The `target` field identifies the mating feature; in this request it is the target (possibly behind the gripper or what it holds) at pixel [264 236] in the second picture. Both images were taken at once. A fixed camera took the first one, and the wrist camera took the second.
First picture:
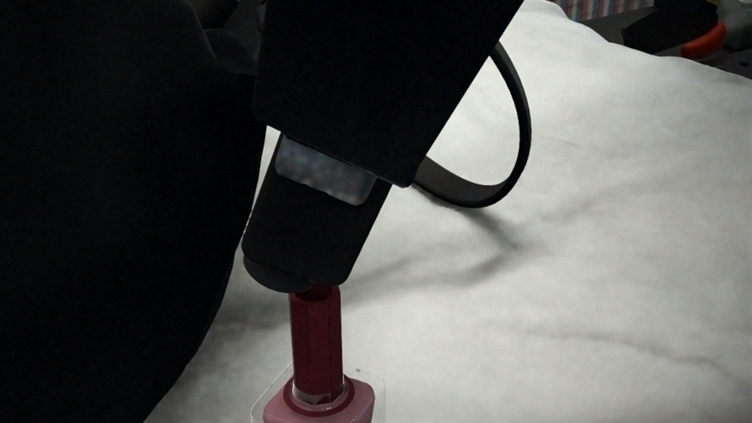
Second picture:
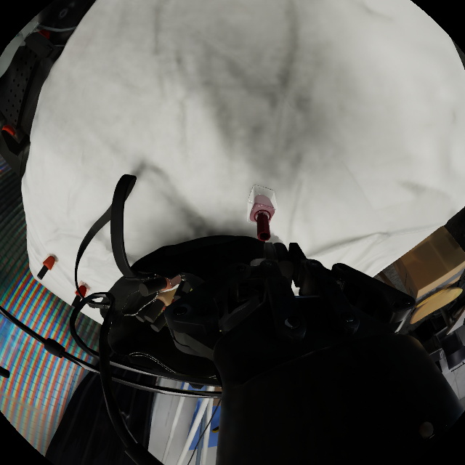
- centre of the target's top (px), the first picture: [314, 290]
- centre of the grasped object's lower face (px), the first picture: [280, 267]
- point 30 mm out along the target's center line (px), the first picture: [308, 179]
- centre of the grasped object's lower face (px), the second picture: [277, 250]
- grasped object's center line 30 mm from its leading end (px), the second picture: [283, 267]
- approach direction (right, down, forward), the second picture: [0.07, -0.65, 0.76]
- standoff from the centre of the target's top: 14 mm
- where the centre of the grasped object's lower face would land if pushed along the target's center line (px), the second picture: [276, 240]
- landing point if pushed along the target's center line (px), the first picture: [284, 319]
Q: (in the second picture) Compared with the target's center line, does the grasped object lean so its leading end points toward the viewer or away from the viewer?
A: away
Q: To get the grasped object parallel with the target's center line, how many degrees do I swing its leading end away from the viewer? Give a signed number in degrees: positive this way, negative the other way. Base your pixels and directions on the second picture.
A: -20
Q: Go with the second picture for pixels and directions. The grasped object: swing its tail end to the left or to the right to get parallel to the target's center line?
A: left
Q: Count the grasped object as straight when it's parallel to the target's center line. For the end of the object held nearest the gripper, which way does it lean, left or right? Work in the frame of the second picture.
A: right
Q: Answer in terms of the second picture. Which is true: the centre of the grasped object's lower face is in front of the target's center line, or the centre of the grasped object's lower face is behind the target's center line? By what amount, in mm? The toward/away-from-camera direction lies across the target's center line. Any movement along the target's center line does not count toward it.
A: behind, 6 mm
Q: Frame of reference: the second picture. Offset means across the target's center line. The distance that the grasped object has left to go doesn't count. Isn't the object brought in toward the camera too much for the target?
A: No
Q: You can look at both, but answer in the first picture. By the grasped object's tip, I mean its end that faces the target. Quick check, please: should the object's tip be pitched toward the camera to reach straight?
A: Yes
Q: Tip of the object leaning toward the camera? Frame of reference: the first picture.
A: No
